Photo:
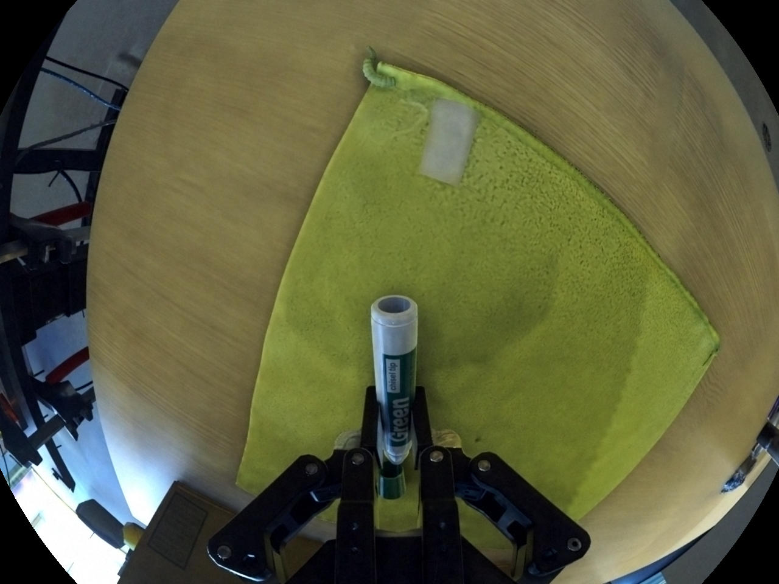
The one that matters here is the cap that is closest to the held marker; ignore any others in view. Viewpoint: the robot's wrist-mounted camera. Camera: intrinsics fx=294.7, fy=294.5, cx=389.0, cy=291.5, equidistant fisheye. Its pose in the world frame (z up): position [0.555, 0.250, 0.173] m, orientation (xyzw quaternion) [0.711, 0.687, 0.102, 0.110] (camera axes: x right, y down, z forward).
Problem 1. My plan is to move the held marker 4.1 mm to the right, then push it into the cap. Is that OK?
No. That move goes the wrong way. Tilt the held marker's tail end 10° away from the viewer, pivoting on its leading end. Move the held marker 4.1 mm to the left. Then push it straight in.

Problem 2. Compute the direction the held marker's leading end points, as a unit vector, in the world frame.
[0.99, -0.01, -0.16]

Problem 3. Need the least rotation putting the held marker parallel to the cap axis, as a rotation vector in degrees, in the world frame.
[0, -10, 1]

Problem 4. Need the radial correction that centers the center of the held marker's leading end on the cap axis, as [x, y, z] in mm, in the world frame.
[0.0, -4.1, 0.1]
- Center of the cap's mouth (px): [390, 469]
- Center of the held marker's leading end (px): [396, 459]
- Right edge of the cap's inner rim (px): [402, 468]
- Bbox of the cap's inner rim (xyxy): [378, 460, 402, 478]
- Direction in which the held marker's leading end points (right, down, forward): [0.02, 0.89, 0.45]
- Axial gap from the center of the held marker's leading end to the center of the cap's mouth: 10.0 mm
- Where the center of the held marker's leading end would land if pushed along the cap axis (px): [396, 469]
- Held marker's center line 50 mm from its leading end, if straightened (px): [394, 395]
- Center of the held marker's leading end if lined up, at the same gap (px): [389, 459]
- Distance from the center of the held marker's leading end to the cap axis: 4.1 mm
